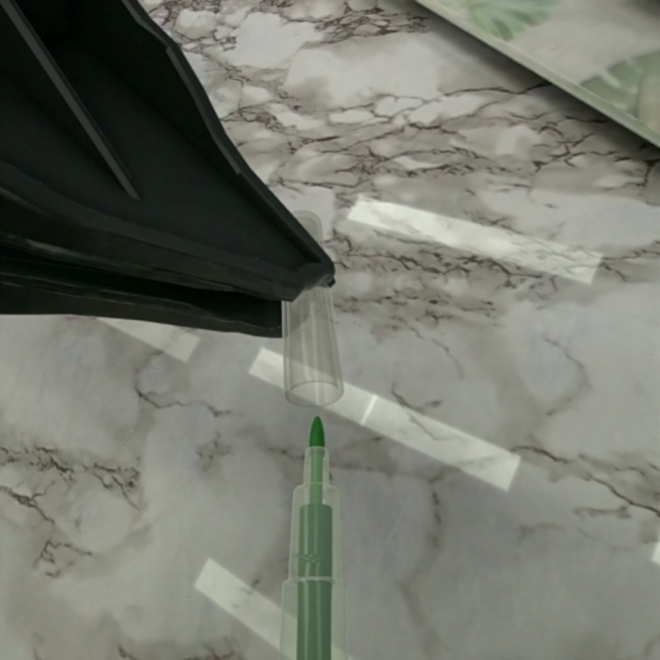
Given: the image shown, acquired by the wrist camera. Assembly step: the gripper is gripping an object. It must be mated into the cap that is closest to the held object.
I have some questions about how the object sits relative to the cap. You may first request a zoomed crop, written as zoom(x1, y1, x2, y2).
zoom(160, 370, 380, 590)
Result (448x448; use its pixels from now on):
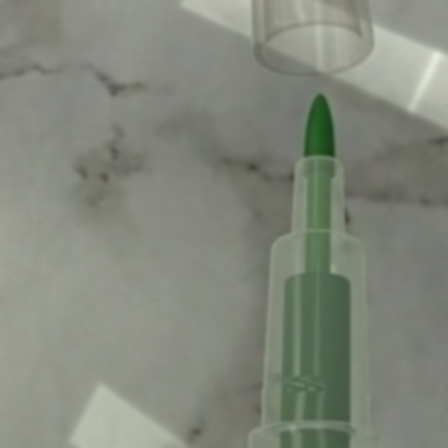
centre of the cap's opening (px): (313, 50)
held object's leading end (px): (320, 93)
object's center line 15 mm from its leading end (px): (317, 269)
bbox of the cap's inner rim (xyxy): [264, 25, 363, 72]
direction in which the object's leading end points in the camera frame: [0.00, -0.84, 0.54]
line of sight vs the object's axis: 66°
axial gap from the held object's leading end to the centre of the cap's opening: 3.0 mm
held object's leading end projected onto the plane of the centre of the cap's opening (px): (317, 62)
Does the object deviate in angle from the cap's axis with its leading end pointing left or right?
right
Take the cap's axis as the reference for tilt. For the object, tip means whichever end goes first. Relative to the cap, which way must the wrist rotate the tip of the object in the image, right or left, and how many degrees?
Left, 5 degrees
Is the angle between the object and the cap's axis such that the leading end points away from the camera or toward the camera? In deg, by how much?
toward, 1°
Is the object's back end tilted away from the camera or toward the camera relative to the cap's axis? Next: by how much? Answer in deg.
away, 1°
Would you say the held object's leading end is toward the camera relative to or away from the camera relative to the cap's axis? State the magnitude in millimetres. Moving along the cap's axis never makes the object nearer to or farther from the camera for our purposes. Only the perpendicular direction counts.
away, 2.3 mm
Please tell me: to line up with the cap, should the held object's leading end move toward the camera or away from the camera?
toward
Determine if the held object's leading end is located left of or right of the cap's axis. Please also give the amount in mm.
right, 0.3 mm
